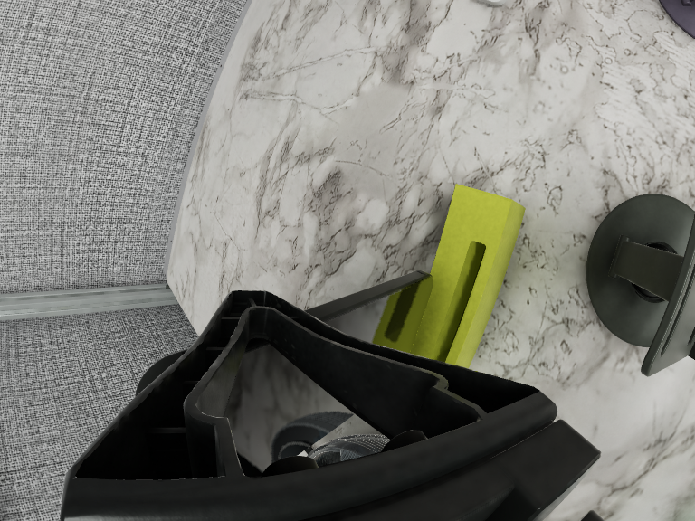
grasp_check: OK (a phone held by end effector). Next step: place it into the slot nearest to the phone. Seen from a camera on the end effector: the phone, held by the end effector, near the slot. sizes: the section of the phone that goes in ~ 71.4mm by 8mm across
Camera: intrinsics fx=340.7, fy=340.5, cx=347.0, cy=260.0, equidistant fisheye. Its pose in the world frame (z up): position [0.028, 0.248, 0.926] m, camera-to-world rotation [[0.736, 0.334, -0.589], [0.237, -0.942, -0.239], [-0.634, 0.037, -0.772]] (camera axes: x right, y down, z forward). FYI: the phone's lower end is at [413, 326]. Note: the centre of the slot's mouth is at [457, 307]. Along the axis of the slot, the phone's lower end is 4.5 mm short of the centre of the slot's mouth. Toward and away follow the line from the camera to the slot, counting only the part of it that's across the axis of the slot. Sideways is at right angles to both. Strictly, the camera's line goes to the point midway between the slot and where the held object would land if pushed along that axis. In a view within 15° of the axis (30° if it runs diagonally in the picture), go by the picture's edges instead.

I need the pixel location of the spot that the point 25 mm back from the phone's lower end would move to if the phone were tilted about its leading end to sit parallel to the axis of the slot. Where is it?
[389, 336]

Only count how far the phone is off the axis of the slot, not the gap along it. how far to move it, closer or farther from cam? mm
closer, 27.0 mm

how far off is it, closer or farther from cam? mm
farther, 27.0 mm

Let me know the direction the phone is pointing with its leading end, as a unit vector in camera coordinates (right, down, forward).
[0.61, -0.14, 0.78]

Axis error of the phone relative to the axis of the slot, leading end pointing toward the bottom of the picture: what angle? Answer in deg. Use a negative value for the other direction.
-6

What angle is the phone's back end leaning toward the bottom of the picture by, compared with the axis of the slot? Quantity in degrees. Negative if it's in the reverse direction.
6

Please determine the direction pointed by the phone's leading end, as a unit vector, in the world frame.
[-0.05, 0.09, -0.99]

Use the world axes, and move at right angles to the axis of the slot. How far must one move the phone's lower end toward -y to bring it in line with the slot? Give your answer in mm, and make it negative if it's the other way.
-19.2

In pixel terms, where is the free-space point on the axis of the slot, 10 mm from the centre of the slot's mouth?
[450, 310]

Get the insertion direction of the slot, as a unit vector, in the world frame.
[0.00, 0.00, -1.00]

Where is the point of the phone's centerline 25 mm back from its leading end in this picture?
[390, 341]

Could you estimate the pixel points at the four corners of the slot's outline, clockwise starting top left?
[470, 239], [486, 245], [442, 369], [428, 361]

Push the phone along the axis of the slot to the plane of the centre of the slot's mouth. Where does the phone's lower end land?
[417, 324]

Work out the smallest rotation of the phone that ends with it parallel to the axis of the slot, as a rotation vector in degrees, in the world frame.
[-5, -3, 0]

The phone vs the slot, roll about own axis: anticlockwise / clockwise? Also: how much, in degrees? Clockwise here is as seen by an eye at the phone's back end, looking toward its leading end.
2° clockwise
